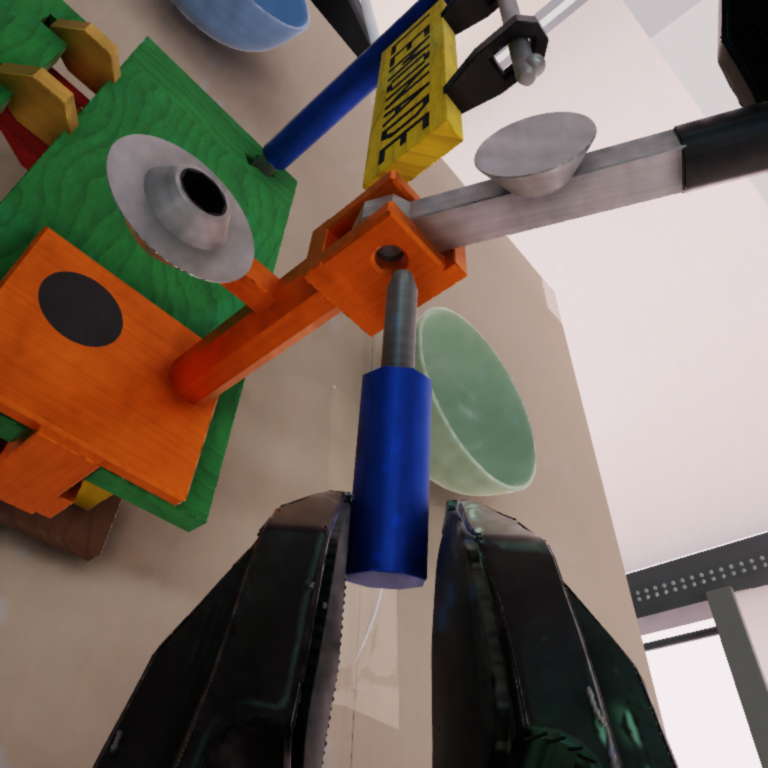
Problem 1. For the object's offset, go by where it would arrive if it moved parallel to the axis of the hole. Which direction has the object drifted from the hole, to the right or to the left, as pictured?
It has drifted to the right.

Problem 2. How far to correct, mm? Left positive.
2.9 mm

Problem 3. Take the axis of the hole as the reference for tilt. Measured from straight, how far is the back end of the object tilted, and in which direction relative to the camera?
14°, away from the camera

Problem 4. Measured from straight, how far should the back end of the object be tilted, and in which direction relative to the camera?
14°, toward the camera

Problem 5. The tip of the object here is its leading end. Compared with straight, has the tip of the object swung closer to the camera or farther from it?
closer

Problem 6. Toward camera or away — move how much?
5.4 mm away from the camera.

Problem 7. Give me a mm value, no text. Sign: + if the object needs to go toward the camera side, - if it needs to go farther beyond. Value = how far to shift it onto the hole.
-5.4

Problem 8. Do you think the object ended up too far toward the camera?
Yes
